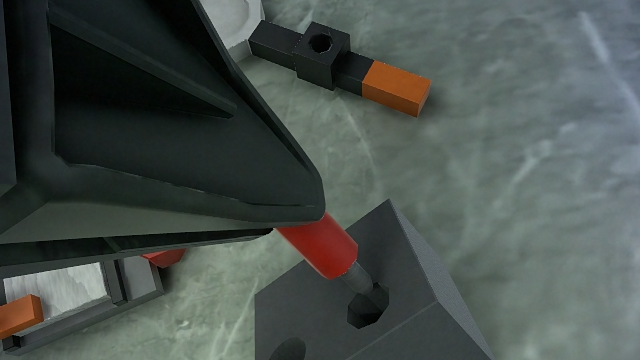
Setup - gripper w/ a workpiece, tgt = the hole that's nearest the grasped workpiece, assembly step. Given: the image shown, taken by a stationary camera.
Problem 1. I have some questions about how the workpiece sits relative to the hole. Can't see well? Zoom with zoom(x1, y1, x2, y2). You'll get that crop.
zoom(250, 190, 420, 360)
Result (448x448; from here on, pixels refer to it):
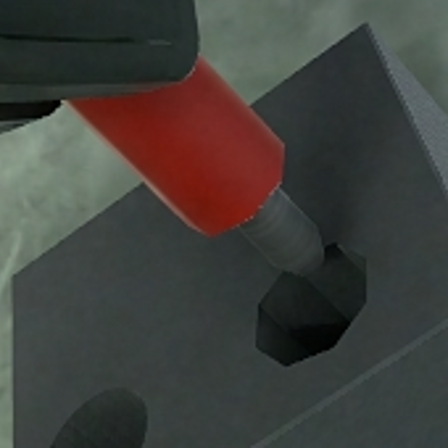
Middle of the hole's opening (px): (310, 303)
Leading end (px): (311, 262)
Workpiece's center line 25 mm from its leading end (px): (163, 111)
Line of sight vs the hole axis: 52°
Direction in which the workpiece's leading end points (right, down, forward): [0.62, 0.68, 0.40]
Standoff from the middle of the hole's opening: 2 mm
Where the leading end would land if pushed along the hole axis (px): (321, 273)
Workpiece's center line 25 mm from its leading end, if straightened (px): (164, 114)
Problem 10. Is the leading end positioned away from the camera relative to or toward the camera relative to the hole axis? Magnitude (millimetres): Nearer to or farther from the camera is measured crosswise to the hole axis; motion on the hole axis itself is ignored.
Away, 2 mm
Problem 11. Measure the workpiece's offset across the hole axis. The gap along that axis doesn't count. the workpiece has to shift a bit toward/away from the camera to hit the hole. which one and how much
toward, 2 mm
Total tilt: 1°
